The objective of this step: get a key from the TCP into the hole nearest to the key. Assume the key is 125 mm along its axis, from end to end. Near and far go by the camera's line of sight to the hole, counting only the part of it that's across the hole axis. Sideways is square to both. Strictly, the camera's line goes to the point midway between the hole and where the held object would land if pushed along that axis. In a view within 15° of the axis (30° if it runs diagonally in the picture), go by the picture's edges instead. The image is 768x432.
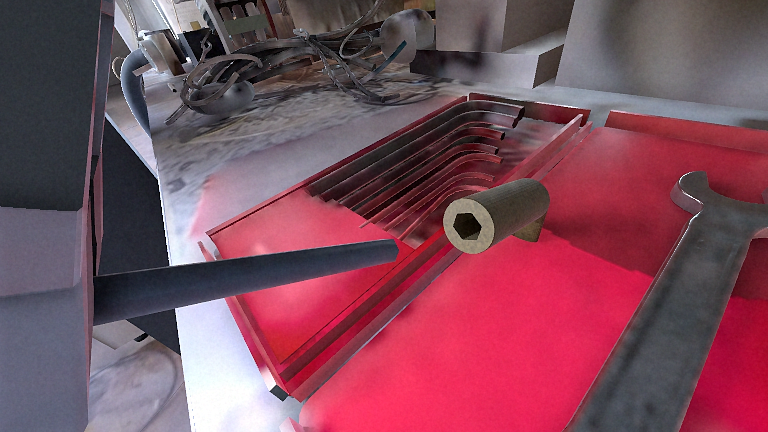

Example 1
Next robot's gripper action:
Swing the key's rear end 9 deg toward the bottom of the picture and 7 deg further from the camera, pivoting on its leading end. Shift the key 2.5 mm toward the bottom of the picture and 3.4 mm nearer to the camera. Then slide it straight in.
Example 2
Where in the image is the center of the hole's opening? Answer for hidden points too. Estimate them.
(466, 226)
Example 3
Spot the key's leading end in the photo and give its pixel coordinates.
(390, 249)
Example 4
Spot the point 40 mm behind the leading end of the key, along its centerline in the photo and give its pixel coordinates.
(191, 284)
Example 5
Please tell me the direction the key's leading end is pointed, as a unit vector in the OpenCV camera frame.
[0.72, -0.04, 0.69]
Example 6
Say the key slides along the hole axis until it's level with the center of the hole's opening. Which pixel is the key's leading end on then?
(454, 222)
